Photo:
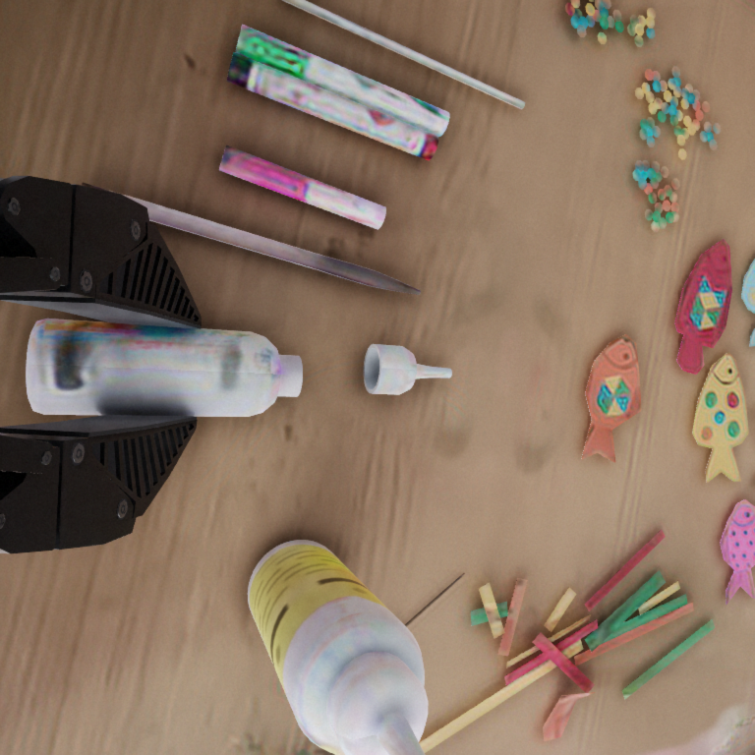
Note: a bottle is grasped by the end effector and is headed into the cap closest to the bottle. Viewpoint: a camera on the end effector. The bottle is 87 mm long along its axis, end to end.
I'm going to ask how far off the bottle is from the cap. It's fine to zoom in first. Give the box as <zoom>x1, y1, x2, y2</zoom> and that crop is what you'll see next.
<zoom>90, 240, 450, 600</zoom>
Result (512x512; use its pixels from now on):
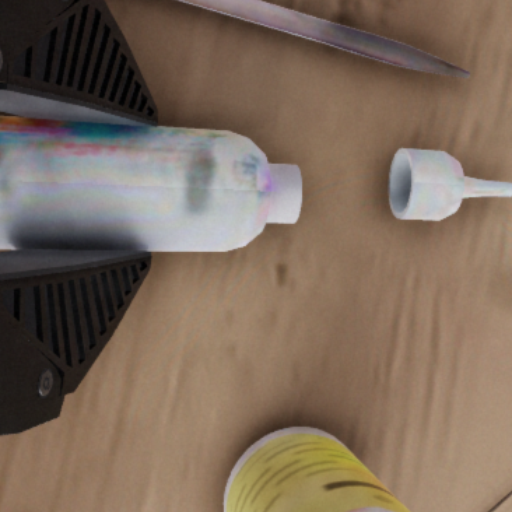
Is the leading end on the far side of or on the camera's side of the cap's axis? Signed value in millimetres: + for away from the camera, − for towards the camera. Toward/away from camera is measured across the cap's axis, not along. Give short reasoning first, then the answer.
Leading end at (294, 194), cap at (400, 183)
Gap along the axis ≈ 30.5 mm
Pushed straight in, it lands at (402, 199)
Its miss has a component of 2.6 px towards the camera
Scale that way ≈ 1.28 px/mm
Offset = 2.6 / 1.28 = 2.0 mm
Final answer: -2.0
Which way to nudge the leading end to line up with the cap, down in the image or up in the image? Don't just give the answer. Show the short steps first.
Leading end at (294, 194), cap at (400, 183)
Gap along the axis ≈ 30.5 mm
Pushed straight in, it lands at (402, 199)
Its miss has a component of 15.9 px down in the image
Scale that way ≈ 3.6 px/mm
Offset = 15.9 / 3.6 = 4.4 mm
Final answer: up
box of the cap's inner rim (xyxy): [390, 153, 411, 213]
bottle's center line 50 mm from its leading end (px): (92, 186)
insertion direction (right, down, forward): [0.93, 0.05, 0.36]
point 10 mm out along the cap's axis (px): (366, 181)
